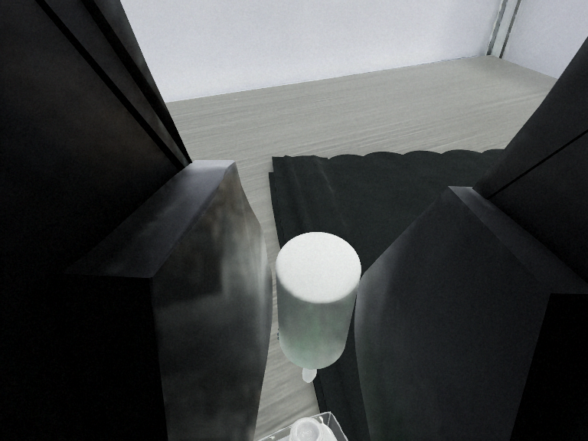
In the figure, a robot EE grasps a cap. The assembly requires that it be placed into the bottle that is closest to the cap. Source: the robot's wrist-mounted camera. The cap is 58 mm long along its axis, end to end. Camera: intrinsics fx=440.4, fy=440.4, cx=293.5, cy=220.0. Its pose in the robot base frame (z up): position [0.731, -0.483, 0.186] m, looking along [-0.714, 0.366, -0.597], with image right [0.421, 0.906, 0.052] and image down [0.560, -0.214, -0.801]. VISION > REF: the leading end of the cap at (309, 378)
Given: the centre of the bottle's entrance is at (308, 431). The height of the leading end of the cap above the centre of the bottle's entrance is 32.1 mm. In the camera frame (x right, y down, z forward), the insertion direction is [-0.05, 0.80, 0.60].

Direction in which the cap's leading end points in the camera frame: [0.00, 0.64, 0.77]
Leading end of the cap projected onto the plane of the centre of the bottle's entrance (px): (301, 436)
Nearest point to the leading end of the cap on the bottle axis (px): (316, 373)

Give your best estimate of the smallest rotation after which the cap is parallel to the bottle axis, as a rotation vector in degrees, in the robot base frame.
[-8, -11, 0]

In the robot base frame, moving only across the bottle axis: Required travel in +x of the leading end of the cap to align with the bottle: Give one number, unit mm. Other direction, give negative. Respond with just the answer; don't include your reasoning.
-0.6

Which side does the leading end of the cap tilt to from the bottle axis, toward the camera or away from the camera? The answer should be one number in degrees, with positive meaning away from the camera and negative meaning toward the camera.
14

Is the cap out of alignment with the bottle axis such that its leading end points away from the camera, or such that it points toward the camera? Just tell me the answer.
Away

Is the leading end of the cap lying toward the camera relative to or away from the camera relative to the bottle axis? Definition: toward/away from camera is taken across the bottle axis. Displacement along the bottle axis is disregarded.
Toward

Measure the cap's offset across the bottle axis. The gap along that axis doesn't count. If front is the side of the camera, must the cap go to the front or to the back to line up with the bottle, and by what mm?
To the back, 1.9 mm.

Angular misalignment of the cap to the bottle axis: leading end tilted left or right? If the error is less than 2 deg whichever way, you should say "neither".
neither

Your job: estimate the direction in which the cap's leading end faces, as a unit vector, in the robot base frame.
[-0.19, 0.14, -0.97]
